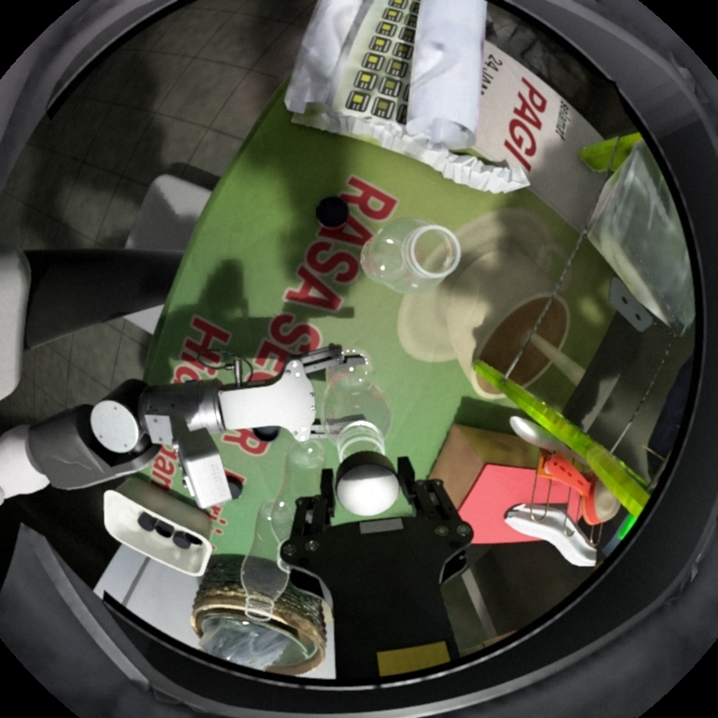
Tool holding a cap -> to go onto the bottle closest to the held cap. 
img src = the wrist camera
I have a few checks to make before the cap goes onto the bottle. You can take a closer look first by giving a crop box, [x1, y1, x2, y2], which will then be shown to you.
[320, 410, 430, 520]
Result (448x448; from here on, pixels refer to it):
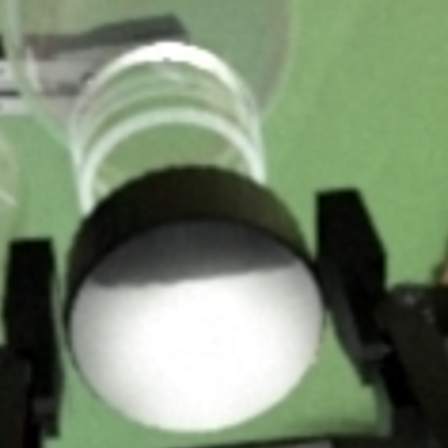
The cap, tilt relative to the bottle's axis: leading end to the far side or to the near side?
far side
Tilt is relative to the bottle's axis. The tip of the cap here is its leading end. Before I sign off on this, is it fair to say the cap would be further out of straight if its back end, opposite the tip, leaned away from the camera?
No
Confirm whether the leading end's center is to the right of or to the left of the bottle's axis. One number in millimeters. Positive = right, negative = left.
0.3
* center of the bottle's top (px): x=173, y=192
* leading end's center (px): x=187, y=273
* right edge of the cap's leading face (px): x=308, y=253
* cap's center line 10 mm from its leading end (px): x=192, y=304
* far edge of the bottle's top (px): x=184, y=265
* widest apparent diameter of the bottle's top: 188 px
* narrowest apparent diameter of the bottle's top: 153 px
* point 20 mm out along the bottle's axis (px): x=183, y=261
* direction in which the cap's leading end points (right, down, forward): [-0.06, -0.14, 0.99]
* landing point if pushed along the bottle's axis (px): x=176, y=200
